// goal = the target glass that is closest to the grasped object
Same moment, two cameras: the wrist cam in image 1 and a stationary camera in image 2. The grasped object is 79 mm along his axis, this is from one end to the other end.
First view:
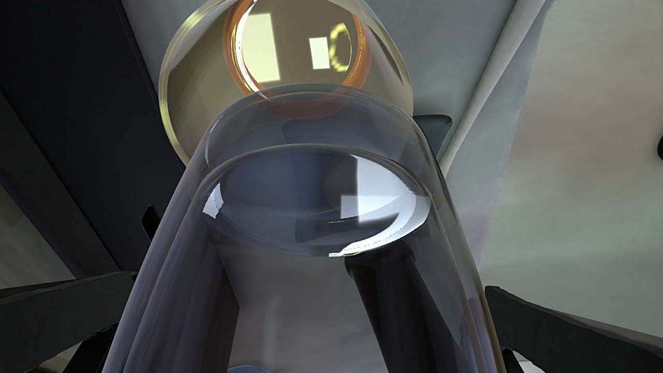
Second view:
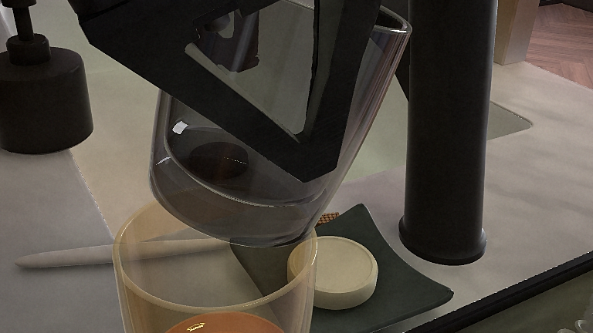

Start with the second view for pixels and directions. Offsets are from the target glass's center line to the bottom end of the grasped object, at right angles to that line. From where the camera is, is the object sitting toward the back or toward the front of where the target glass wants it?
back
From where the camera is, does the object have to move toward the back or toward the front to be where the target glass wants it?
front
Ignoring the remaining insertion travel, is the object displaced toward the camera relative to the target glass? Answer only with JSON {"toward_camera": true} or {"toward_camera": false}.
{"toward_camera": false}
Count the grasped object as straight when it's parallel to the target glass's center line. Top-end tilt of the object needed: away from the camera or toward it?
The top end needs tilting 4° toward the camera.
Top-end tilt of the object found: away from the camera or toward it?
The top end is tilted 4° away from the camera.
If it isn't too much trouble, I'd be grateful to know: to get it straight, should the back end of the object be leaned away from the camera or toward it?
Toward
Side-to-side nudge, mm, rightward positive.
-6.0 mm
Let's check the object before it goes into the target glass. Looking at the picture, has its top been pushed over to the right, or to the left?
Right
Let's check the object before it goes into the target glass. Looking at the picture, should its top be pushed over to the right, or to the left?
Left
